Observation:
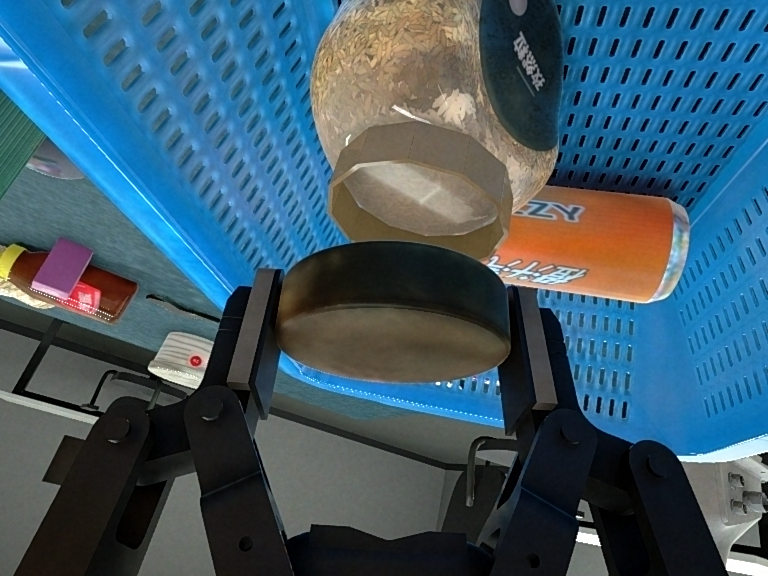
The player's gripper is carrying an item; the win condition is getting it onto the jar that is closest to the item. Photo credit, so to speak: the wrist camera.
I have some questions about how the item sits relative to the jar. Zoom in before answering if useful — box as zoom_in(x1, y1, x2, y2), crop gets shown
zoom_in(210, 70, 620, 480)
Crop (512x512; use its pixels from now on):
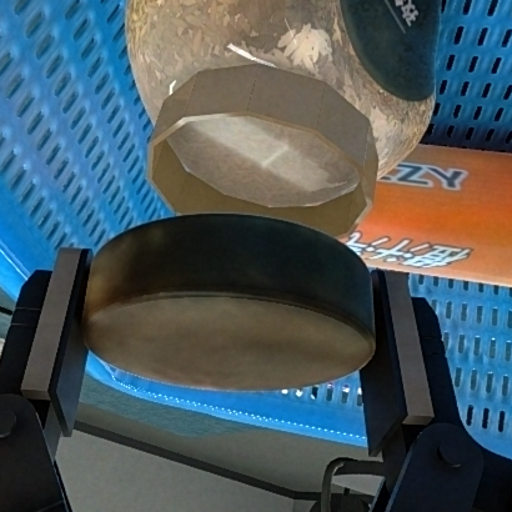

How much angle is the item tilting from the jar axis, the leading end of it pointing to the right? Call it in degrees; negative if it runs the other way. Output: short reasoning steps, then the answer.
Leading end at x=230, y=284
10 mm back along its center line: x=227, y=323
If it were straight, that would be at x=220, y=322
The difference has a component of 7.2 px to the right
At about 4.32 px/mm, that's 7.2 / 4.32 = 1.7 mm
Its back end leans asin(1.7 / 10) = 10° that way, so its leading end points to the left
So: -10

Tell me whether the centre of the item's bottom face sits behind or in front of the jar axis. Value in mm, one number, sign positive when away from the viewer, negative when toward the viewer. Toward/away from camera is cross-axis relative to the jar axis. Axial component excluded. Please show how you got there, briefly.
Leading end at x=230, y=284, jar at x=254, y=191
Gap along the axis ≈ 26.8 mm
Pushed straight on, it lands at x=252, y=192
Its miss has a component of 1.6 px away from the viewer
Scale that way ≈ 2.17 px/mm
Offset = 1.6 / 2.17 = 0.7 mm
So: 0.7

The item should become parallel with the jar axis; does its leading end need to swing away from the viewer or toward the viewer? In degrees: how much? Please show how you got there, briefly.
If it were straight, the item would be seen about 65° from end-on
It's seen about 65° from end-on
Its back end leans 65 - 65 = 0°
So: 0°
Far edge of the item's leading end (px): x=219, y=332
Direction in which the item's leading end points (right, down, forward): [0.06, -0.89, 0.44]
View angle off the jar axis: 56°
